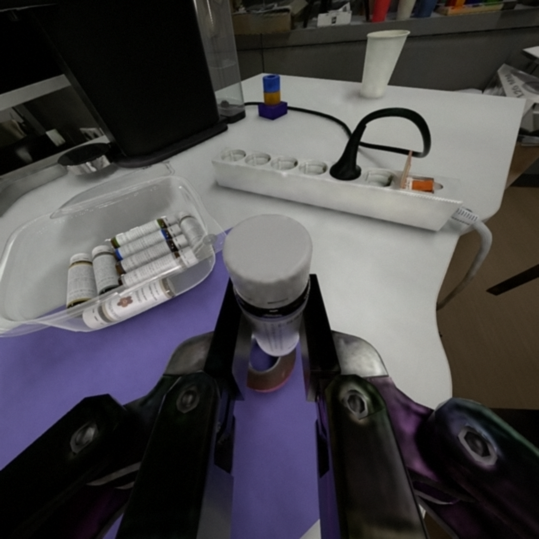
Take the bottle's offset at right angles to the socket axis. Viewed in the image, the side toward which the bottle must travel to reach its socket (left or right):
Left

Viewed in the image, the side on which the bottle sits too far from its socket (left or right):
Right

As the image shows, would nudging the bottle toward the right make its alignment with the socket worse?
Yes
